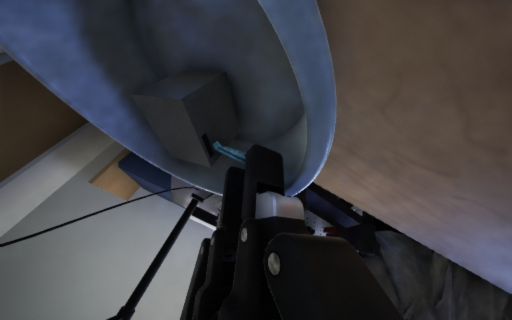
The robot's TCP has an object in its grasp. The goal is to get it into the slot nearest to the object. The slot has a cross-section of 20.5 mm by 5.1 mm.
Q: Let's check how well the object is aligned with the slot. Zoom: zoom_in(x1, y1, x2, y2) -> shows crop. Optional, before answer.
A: zoom_in(180, 80, 280, 180)
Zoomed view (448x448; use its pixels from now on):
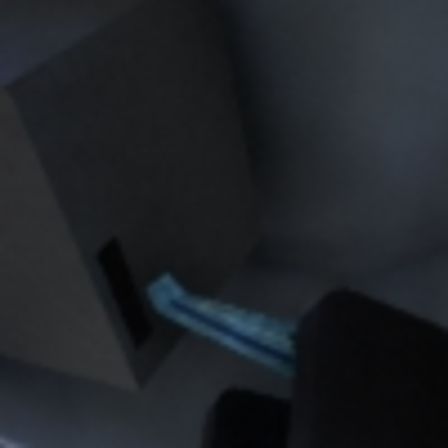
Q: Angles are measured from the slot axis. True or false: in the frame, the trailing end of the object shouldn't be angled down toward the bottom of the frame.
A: True
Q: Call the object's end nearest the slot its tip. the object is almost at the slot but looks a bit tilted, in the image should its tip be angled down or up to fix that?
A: its tip should be angled down.
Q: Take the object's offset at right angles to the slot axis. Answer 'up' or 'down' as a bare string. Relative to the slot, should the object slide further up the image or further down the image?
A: down
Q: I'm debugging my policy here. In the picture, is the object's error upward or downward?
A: Upward
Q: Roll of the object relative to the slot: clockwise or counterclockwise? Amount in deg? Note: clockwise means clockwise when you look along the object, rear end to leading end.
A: clockwise, 4°
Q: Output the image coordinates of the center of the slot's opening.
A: [126, 296]
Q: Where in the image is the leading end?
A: [149, 290]
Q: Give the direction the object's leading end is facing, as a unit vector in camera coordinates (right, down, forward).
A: [-0.88, -0.37, 0.30]
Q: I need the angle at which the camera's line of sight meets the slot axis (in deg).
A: 53°
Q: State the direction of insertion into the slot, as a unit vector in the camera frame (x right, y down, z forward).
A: [-0.92, -0.21, 0.32]
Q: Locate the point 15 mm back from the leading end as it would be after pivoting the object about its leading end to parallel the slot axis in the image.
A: [229, 307]
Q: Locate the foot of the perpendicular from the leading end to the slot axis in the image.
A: [140, 299]
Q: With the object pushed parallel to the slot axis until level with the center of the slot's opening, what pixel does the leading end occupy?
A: [135, 287]
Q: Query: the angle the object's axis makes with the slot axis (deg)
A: 10°
